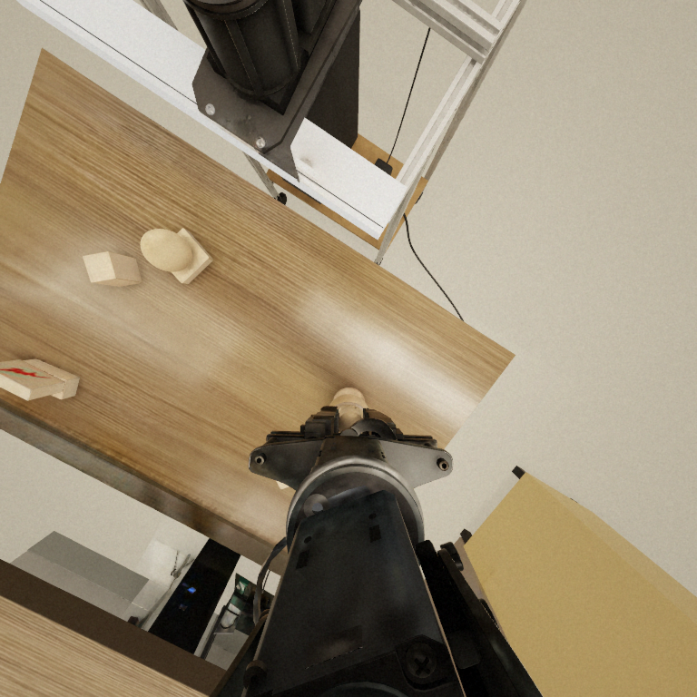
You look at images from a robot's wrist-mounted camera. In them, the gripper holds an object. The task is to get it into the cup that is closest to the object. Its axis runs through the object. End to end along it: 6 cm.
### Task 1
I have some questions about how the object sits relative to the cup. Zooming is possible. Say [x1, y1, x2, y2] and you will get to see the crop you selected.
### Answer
[280, 350, 410, 480]
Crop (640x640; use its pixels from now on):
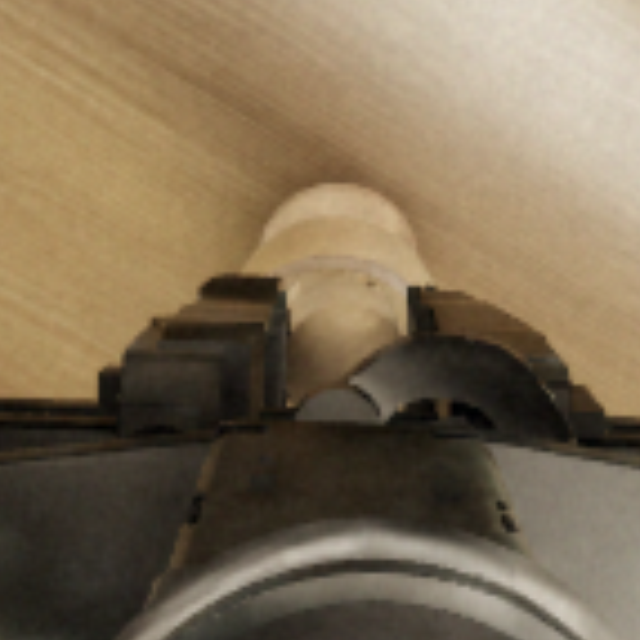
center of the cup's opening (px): [332, 363]
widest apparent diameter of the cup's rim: 201 px
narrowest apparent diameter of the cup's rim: 186 px
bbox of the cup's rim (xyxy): [233, 267, 433, 455]
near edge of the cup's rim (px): [338, 267]
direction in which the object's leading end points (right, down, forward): [-0.02, 0.24, 0.97]
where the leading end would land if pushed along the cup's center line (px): [340, 324]
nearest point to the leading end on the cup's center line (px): [331, 380]
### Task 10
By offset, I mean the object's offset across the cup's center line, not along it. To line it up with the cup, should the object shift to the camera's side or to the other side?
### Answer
the other side
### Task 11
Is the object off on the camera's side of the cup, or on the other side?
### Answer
the camera's side
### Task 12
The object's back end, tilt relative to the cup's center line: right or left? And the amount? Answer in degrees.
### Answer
right, 1.3 degrees
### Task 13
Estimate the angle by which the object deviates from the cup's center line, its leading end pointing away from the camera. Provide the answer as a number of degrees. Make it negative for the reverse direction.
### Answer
22.7
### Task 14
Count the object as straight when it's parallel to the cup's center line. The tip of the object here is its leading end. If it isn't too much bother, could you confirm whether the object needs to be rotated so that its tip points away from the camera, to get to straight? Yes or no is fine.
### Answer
No
